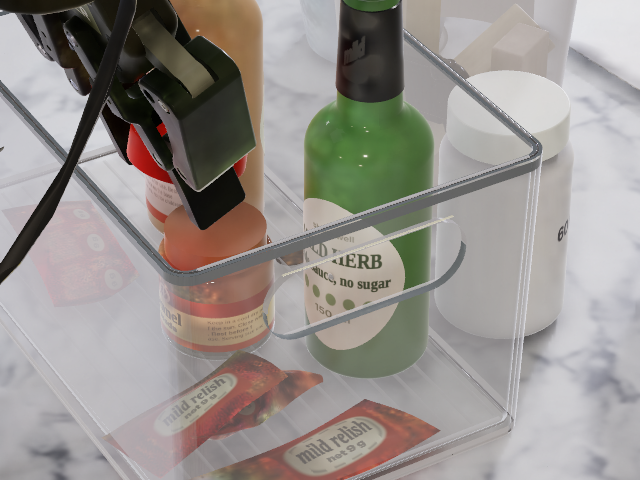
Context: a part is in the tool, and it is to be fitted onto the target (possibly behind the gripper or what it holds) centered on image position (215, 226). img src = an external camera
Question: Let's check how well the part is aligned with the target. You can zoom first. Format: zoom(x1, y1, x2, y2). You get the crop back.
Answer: zoom(40, 70, 320, 350)
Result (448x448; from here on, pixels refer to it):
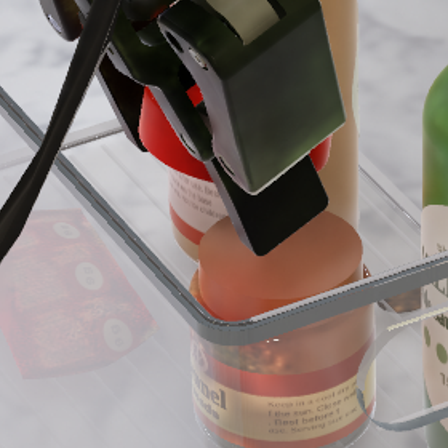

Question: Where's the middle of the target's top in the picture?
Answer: (280, 250)

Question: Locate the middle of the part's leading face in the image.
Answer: (234, 141)

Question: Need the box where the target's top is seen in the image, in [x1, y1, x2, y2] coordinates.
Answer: [197, 203, 363, 299]

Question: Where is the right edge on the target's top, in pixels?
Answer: (363, 247)

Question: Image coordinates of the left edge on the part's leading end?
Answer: (138, 131)

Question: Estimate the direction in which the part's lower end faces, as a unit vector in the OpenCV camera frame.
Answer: [-0.15, 0.86, 0.48]

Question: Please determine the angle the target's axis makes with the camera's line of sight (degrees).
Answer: 55°

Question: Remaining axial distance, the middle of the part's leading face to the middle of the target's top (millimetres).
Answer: 39.9 mm

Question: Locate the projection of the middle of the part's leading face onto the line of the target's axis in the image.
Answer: (276, 111)

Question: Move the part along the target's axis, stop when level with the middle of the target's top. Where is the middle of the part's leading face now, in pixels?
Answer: (239, 281)

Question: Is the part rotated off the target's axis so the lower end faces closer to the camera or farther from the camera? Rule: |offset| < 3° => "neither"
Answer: closer

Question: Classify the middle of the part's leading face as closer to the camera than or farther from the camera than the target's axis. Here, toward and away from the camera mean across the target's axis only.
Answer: closer

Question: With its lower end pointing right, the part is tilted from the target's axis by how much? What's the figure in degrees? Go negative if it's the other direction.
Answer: -9

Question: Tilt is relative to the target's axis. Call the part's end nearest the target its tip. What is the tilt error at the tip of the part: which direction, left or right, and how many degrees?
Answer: Left, 9°
